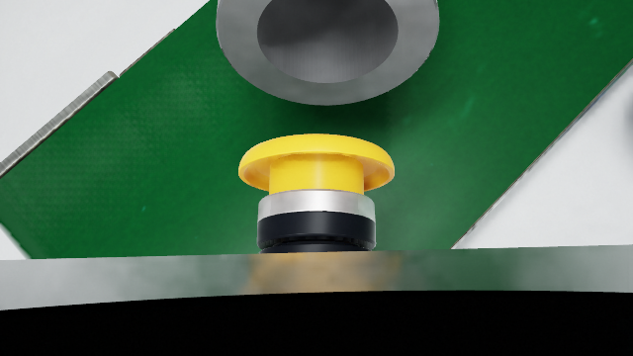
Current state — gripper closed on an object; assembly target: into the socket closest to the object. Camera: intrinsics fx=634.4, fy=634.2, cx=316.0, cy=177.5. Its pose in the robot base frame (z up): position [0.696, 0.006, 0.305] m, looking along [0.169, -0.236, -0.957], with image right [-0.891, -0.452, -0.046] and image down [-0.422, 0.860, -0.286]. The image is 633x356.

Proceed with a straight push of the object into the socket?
No. Swing the object's back end 16° nearer to the camera, pivoting on its leading end. Shift the object 3 mm to the right and 3 mm nearer to the camera. Then guide it straight in.
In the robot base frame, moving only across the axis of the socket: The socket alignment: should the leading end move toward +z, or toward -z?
+z
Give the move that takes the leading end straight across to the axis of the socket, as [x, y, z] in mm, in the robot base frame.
[-2.6, -2.3, 2.8]
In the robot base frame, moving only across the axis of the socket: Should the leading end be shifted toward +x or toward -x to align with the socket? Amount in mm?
-x, 3 mm
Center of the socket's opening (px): (327, 36)
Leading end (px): (316, 154)
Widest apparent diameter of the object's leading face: 142 px
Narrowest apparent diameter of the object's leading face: 47 px
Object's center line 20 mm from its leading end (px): (316, 234)
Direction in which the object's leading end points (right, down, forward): [0.00, -0.96, 0.30]
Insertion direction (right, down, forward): [0.00, -0.84, 0.54]
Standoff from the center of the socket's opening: 38 mm
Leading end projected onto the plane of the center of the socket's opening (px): (315, 44)
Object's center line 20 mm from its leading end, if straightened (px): (316, 226)
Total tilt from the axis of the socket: 16°
